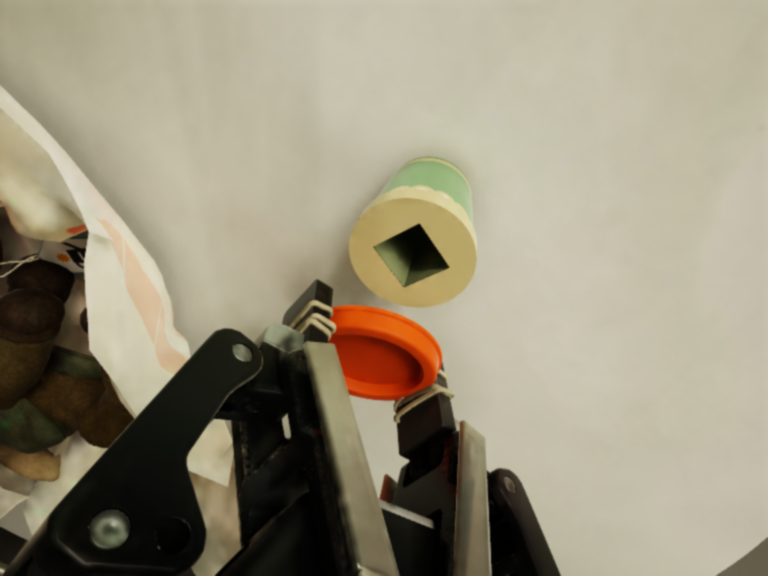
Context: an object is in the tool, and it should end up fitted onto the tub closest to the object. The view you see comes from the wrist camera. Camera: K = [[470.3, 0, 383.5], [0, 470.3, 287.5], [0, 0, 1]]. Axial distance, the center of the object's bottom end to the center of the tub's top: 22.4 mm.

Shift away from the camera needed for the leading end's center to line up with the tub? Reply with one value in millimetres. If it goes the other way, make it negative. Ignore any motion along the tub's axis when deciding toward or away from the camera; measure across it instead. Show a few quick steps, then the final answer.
Leading end at [370, 349], tub at [411, 257]
Gap along the axis ≈ 22.4 mm
Pushed straight on, it lands at [383, 310]
Its miss has a component of 59.5 px away from the camera
Scale that way ≈ 2.08 px/mm
Offset = 59.5 / 2.08 = 28.6 mm
Final answer: -28.6

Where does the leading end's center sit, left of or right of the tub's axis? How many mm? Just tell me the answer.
left, 3.7 mm

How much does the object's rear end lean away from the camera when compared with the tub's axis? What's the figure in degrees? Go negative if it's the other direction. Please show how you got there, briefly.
Leading end at [370, 349]
10 mm back along its center line: [365, 373]
If it were straight, that would be at [363, 369]
The difference has a component of 4.0 px away from the camera
At about 1.93 px/mm, that's 4.0 / 1.93 = 2.1 mm
Its rear end leans asin(2.1 / 10) = 12° that way, so its leading end points toward the camera
Final answer: 12

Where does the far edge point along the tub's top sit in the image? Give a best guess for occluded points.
[395, 304]

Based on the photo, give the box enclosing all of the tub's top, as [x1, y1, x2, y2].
[349, 198, 476, 306]

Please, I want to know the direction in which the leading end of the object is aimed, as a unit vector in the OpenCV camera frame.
[0.17, -0.76, 0.63]

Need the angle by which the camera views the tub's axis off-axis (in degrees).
34 deg
